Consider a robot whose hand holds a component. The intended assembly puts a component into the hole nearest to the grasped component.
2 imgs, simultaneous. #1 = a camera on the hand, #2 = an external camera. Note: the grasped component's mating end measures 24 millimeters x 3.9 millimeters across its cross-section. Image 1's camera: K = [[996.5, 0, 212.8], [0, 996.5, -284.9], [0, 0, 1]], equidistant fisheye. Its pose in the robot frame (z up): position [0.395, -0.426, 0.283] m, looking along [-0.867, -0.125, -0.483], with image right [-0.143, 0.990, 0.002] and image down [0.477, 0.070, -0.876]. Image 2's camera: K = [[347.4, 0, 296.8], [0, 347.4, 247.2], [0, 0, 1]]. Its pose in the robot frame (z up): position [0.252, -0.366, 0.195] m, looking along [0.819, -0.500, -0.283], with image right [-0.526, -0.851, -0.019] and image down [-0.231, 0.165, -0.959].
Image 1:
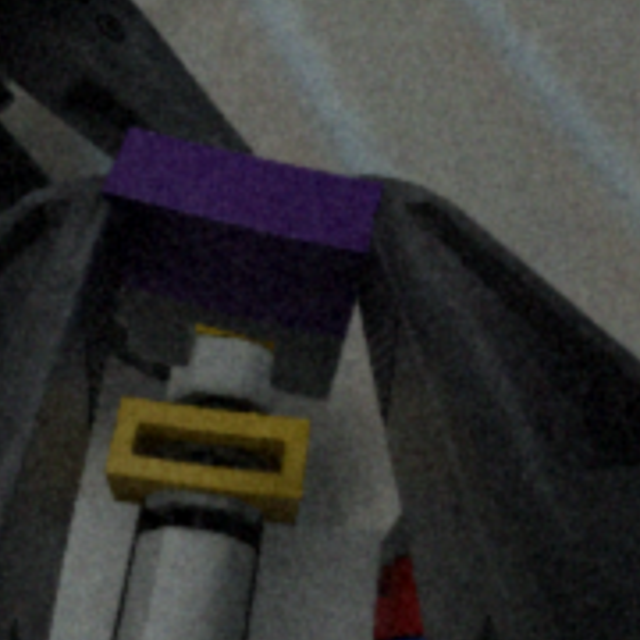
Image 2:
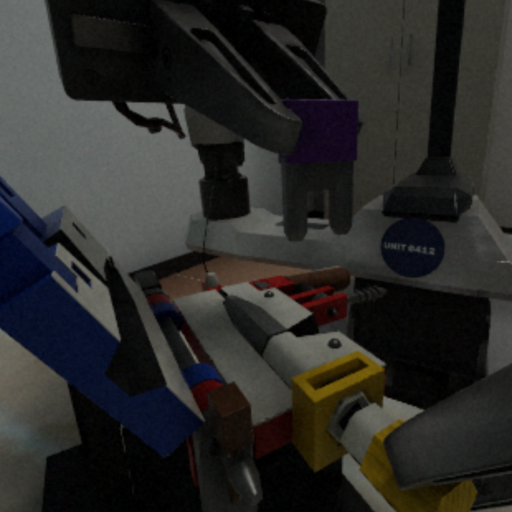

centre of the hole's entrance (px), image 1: (208, 449)
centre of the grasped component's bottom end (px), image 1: (231, 374)
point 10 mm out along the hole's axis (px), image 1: (208, 429)
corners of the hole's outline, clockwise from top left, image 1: (138, 422), (286, 440), (282, 474), (130, 454)
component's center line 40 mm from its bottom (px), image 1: (242, 203)
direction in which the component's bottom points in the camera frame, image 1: [-0.01, 0.88, 0.48]
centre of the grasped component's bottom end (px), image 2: (319, 237)
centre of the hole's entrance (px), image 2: (338, 372)
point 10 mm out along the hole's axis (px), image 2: (338, 348)
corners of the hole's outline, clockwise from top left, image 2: (305, 380), (358, 357), (369, 365), (315, 390)
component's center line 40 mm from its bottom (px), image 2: (317, 110)
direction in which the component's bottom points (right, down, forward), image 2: [0.03, 0.96, 0.29]
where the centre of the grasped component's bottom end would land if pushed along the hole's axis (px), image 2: (319, 366)
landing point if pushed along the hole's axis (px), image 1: (226, 487)

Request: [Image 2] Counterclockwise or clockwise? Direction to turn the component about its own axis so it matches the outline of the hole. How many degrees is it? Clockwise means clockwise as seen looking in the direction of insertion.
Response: counterclockwise, 8 degrees

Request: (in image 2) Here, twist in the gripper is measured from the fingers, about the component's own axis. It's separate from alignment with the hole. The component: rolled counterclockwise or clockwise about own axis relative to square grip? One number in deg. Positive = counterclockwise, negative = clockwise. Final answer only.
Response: -15

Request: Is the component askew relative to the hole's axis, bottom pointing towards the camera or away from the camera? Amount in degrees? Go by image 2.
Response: away, 1 degree

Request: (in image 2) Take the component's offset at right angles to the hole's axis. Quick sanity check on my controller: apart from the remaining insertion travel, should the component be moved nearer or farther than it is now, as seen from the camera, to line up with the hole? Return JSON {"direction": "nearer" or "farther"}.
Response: {"direction": "nearer"}

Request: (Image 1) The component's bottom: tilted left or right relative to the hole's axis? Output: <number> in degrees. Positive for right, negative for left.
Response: -1
